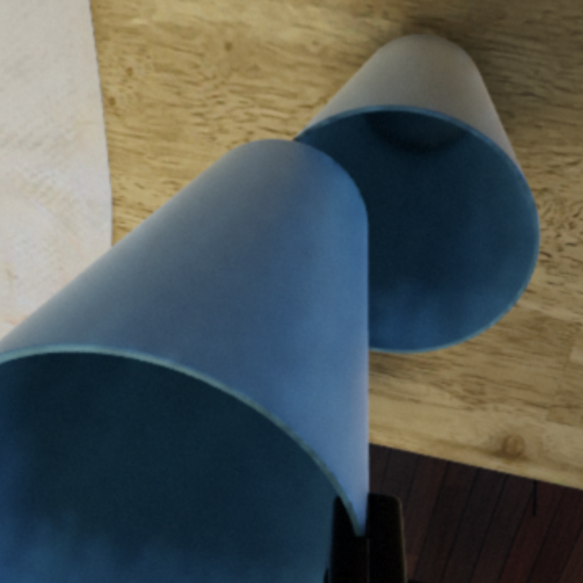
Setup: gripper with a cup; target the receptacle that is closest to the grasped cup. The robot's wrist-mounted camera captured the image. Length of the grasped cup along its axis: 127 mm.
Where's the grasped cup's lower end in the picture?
(283, 215)

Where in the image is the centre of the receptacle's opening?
(393, 240)

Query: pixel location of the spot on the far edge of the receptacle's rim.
(357, 344)

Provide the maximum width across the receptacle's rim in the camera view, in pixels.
275 px

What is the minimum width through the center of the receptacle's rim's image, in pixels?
237 px

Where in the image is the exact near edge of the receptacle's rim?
(435, 117)

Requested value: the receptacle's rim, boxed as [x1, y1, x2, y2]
[259, 111, 533, 350]

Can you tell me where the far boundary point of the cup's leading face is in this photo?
(266, 282)

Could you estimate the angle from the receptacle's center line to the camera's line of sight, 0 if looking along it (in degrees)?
30°

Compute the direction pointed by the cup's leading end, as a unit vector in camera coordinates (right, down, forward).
[0.18, -0.50, 0.84]

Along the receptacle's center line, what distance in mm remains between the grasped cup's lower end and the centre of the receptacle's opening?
1.4 mm

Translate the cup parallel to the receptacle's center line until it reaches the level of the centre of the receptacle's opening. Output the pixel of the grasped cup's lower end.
(284, 213)

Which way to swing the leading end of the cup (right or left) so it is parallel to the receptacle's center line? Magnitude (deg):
left, 1°

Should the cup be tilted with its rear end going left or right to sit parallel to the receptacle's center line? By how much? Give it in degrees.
right, 1°
